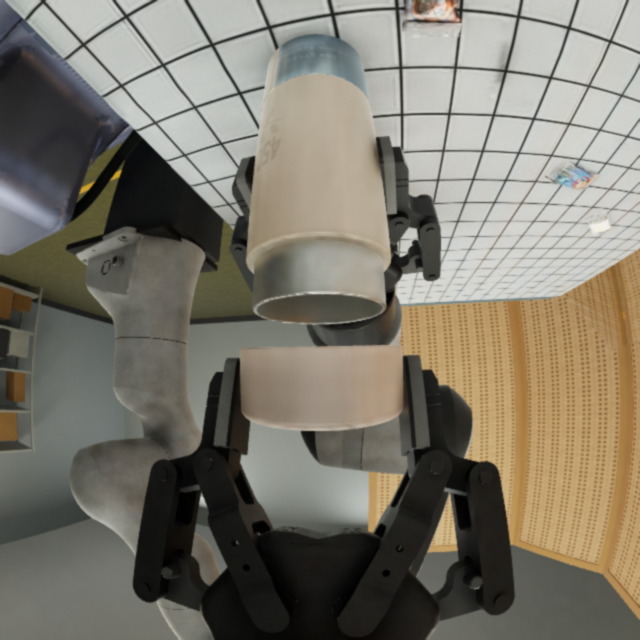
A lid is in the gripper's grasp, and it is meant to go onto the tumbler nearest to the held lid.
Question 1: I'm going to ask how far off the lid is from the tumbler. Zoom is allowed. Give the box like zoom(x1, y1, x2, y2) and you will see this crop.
zoom(180, 190, 450, 460)
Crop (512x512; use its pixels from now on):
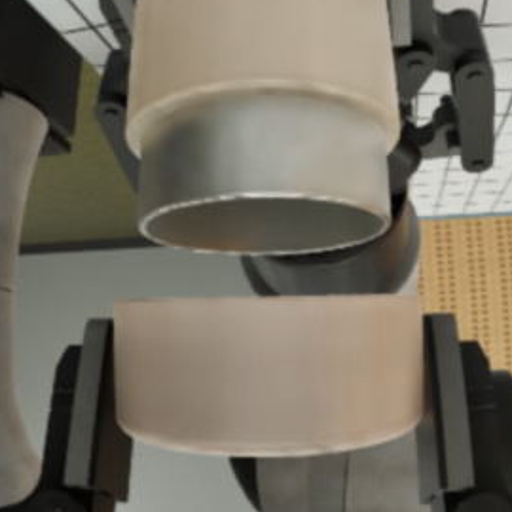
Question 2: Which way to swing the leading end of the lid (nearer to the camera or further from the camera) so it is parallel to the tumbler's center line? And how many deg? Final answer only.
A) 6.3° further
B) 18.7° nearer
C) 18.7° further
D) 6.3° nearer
A
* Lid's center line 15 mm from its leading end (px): (268, 369)
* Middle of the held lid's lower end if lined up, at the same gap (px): (265, 301)
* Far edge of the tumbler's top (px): (265, 255)
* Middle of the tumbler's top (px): (264, 231)
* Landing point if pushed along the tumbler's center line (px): (266, 225)
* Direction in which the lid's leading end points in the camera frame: [-0.02, -1.00, 0.09]
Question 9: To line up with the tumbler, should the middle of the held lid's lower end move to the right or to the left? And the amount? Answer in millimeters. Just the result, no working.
0.4 mm left
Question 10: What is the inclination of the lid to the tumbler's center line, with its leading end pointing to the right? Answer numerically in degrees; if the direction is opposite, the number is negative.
-0.1
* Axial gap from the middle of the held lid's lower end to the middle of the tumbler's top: 15.6 mm
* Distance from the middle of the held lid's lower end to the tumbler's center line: 5.9 mm
